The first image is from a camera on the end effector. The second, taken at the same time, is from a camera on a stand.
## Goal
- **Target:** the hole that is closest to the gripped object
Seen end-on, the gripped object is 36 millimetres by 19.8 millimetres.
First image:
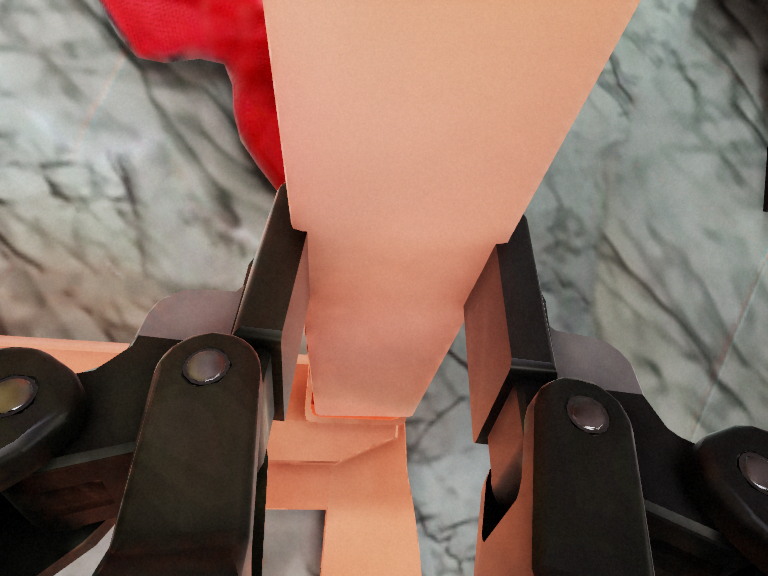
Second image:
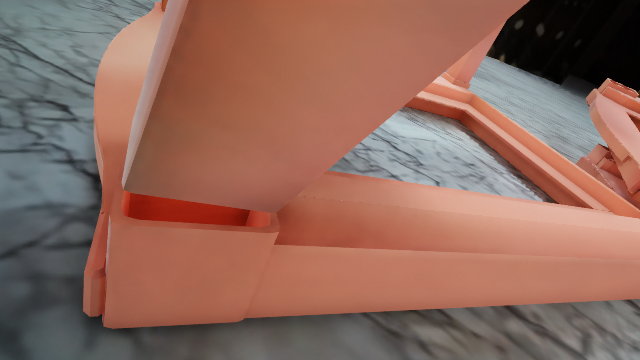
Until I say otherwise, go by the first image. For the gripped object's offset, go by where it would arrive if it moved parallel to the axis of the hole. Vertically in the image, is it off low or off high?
High

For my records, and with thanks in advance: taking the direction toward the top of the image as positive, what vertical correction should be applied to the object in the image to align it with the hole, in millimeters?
-3.3 mm

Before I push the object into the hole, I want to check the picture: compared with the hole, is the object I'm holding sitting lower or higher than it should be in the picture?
higher

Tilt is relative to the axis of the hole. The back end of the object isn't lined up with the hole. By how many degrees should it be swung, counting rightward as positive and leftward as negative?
+5°

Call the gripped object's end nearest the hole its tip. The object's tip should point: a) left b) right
a

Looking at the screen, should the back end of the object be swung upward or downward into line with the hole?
downward

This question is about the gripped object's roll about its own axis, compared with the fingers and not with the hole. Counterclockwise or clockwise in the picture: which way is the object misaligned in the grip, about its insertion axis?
counterclockwise

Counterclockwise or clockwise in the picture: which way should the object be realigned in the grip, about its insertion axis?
clockwise

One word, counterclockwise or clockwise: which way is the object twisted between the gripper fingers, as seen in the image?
counterclockwise
